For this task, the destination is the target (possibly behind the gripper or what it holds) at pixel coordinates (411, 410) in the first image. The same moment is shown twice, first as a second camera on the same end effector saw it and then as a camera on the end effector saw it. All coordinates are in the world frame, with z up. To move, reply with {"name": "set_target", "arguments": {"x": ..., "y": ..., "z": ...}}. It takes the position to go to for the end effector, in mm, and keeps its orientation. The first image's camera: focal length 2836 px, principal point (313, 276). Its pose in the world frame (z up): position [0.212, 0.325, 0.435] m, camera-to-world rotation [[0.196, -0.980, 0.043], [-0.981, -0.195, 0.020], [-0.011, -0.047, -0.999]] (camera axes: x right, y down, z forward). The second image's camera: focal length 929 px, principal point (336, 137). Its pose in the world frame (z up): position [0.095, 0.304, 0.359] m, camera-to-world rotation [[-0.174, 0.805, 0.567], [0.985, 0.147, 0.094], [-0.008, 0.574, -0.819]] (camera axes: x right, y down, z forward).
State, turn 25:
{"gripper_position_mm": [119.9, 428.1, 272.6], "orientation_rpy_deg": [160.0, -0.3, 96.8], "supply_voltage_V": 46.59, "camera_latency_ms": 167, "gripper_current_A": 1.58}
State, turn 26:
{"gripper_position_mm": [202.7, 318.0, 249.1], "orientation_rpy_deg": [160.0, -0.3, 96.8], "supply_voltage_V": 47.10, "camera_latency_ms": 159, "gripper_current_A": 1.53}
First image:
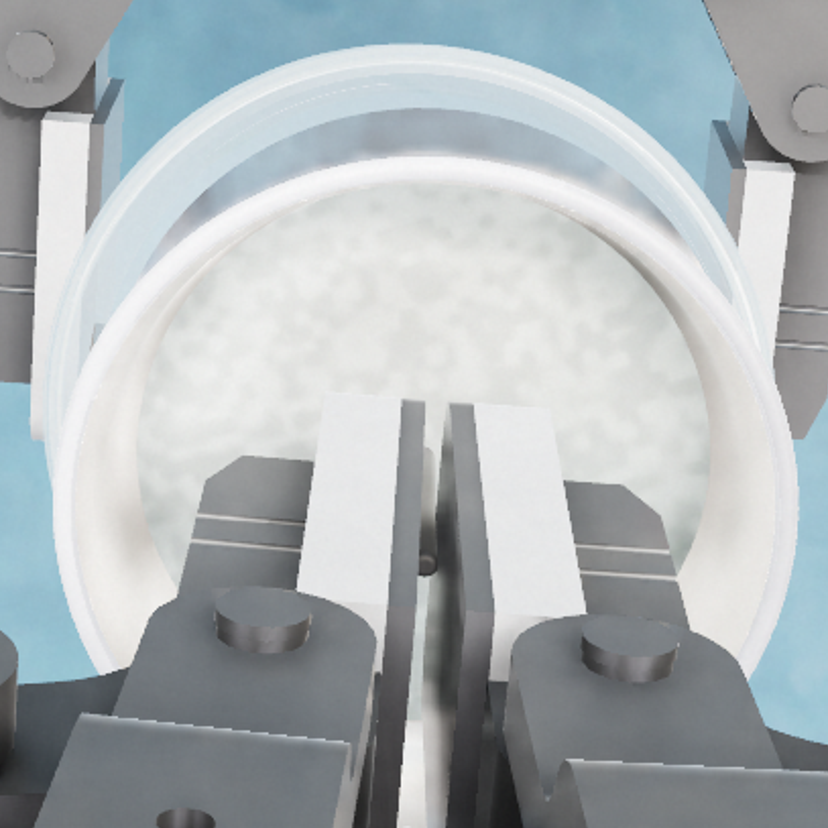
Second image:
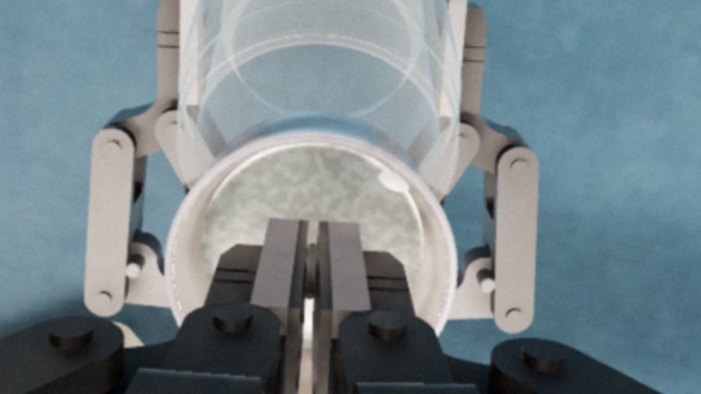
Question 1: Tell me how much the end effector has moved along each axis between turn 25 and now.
[82.8, -110.1, -23.5]
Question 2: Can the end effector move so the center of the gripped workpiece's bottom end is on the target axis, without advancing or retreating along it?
{"name": "set_target", "arguments": {"x": 202.9, "y": 318.2, "z": 249.1}}
